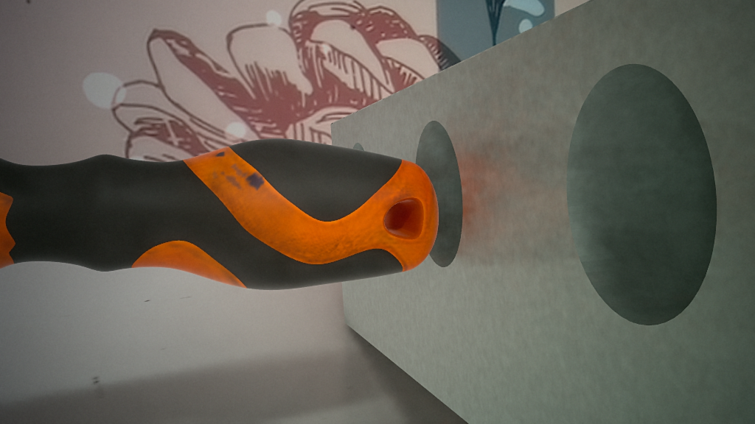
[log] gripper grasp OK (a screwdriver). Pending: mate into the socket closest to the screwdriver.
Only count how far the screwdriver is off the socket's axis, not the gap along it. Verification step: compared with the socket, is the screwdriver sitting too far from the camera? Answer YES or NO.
NO

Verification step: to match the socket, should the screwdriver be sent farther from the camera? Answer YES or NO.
YES

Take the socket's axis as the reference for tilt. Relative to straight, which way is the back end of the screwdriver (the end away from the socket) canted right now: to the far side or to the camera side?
Camera side

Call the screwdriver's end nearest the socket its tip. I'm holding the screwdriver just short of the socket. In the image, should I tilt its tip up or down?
Up

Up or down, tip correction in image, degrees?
Up 4.4°

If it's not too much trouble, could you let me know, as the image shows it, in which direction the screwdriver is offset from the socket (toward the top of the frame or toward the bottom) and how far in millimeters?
Toward the bottom of the frame, 4 mm

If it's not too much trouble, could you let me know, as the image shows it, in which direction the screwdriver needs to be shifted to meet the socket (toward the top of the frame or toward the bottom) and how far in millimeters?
Toward the top of the frame, 4 mm

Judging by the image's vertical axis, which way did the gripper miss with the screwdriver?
Down
